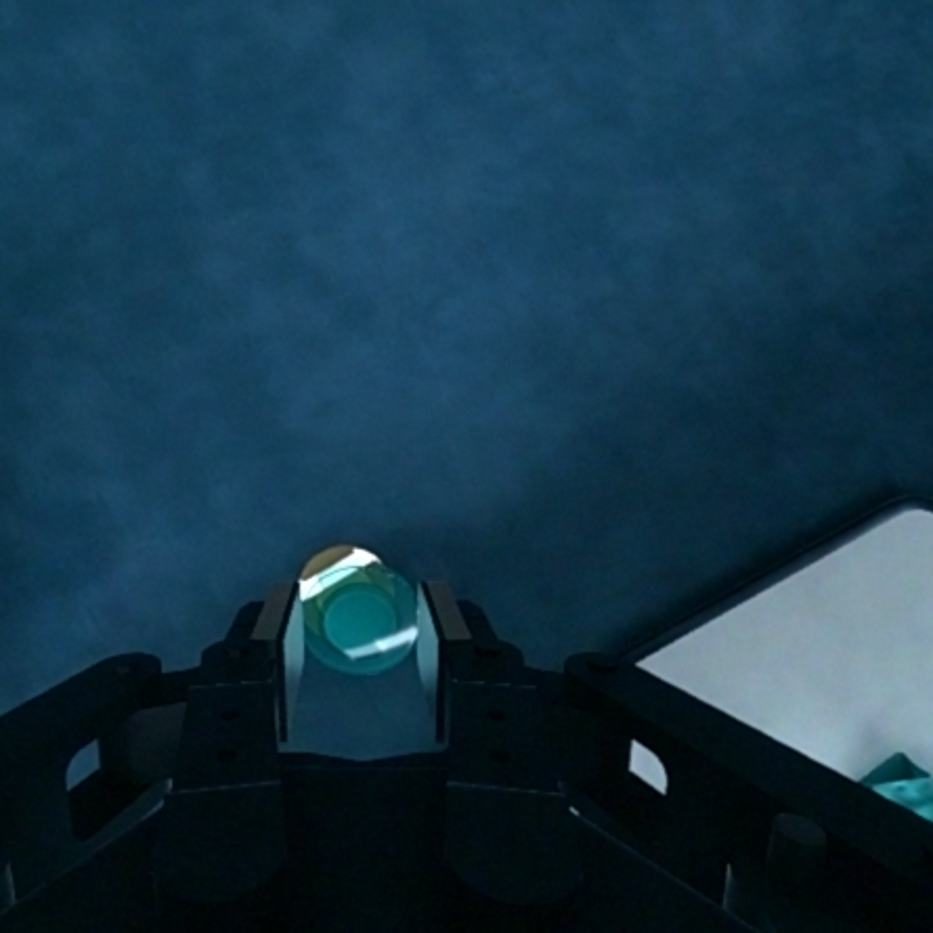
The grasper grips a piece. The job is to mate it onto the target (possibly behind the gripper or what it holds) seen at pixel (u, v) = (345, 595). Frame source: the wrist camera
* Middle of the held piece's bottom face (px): [359, 613]
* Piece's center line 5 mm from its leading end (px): [360, 622]
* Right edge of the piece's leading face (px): [418, 613]
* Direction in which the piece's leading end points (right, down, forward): [0.02, -0.32, 0.95]
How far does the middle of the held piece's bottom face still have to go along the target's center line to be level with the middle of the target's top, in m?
Hard to tell from nearly end-on: probably 0.0160 to 0.0370 m. A look from the side would settle it.
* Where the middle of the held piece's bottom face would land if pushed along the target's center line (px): [359, 594]
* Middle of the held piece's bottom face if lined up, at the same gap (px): [342, 613]
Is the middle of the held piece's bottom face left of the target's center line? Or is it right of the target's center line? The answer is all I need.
Right
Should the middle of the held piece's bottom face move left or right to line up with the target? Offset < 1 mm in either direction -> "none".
Left
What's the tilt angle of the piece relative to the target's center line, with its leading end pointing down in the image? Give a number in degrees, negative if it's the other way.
-18
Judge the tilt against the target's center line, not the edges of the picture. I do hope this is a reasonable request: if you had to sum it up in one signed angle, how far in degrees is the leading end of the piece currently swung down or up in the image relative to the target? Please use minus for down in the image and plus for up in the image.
+18°
